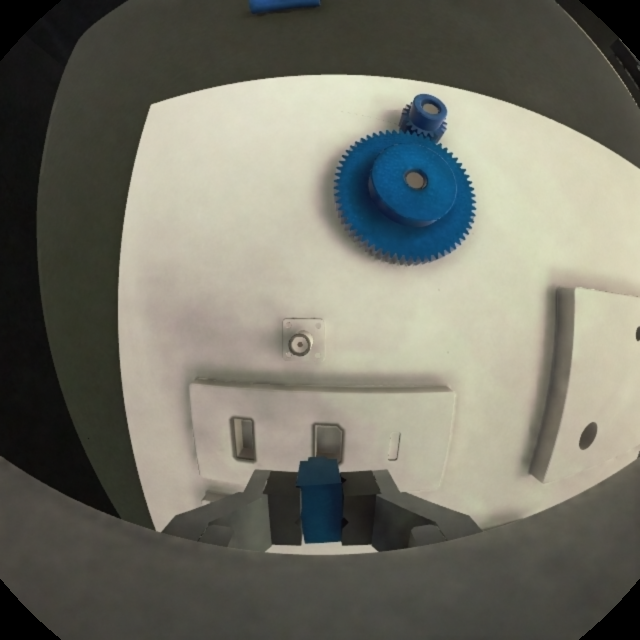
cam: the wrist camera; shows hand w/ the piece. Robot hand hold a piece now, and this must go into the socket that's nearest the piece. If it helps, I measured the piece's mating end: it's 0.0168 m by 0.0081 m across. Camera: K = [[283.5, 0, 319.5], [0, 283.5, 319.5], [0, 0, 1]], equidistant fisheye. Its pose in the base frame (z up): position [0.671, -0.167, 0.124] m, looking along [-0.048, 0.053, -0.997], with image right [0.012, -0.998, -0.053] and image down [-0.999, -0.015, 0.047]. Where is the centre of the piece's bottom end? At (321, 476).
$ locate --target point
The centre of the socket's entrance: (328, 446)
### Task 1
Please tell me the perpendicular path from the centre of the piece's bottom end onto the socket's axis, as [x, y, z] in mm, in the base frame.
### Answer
[1.0, -1.8, 0.0]
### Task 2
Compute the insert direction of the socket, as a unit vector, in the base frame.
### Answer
[0.00, 0.00, -1.00]
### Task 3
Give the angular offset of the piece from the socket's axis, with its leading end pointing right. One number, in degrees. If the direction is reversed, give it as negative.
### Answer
-3
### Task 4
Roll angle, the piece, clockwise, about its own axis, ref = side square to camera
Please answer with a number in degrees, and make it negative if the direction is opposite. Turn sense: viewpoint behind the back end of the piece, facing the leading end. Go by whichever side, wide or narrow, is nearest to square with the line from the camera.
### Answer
-4
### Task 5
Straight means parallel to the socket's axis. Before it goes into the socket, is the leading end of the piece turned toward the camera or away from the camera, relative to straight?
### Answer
away
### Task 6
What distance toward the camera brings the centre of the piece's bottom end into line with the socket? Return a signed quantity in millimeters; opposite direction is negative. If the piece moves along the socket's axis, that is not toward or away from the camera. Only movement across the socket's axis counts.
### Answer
+1.1
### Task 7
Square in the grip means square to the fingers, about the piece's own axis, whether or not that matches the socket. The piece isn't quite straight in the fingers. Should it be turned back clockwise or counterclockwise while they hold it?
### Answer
It should be turned back clockwise, 5 degrees.
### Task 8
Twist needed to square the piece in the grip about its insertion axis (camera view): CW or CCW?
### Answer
CW
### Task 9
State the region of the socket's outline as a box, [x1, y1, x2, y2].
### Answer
[314, 425, 342, 466]
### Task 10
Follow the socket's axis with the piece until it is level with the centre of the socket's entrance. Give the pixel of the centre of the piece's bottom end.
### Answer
(324, 448)
